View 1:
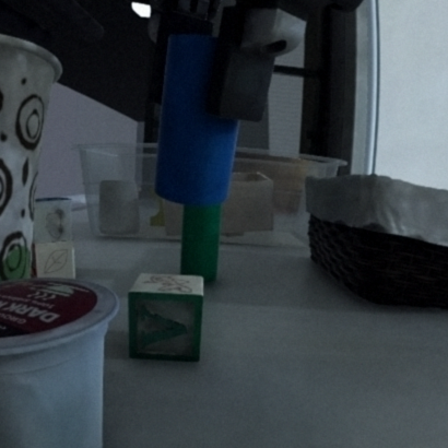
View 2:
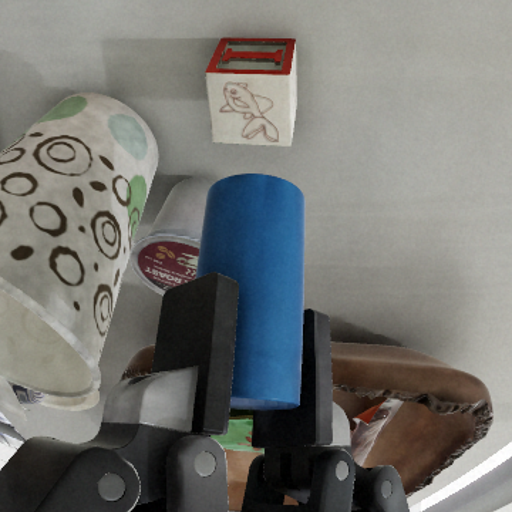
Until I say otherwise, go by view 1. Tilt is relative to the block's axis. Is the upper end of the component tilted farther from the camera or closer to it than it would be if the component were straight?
closer

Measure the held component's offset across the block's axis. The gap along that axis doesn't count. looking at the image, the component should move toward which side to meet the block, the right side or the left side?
the left side

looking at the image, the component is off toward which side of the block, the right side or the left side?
the right side

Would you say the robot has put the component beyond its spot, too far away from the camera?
No

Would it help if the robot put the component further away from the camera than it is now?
Yes

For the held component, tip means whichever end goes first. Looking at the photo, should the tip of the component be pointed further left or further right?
It should be pointed further right.

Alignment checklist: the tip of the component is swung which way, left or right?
left
